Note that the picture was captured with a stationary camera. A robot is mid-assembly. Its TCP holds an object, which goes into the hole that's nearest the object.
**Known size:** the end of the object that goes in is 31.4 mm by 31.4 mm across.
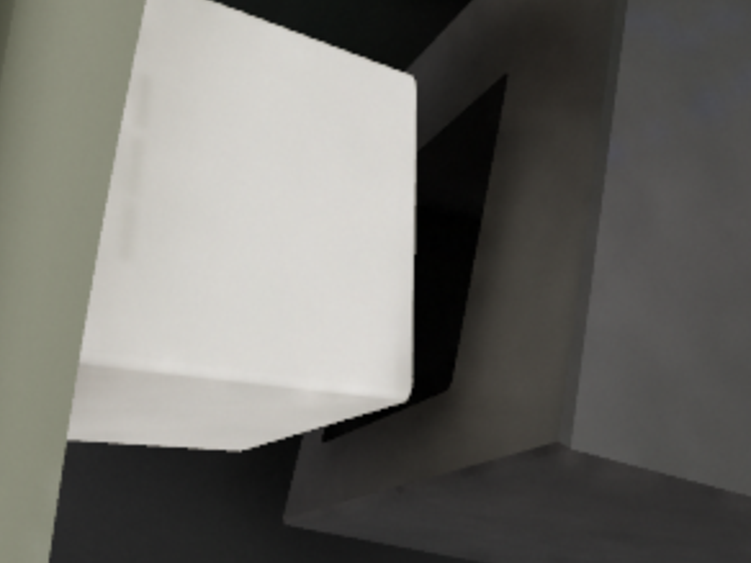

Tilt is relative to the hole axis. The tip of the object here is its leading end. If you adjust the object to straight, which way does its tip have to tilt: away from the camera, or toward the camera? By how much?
Toward the camera, 14 degrees
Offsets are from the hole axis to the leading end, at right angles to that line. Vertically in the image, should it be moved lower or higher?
Higher
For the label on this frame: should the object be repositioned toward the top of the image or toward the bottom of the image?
Top
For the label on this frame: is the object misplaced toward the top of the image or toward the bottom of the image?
Bottom
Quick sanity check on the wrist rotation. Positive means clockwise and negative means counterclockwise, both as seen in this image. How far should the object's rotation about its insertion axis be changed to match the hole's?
2°
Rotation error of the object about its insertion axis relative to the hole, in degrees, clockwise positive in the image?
-2
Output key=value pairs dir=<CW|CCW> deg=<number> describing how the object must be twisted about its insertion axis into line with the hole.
dir=CW deg=2
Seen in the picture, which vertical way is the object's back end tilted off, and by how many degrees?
Down, 5°
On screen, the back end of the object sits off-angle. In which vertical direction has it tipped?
Down
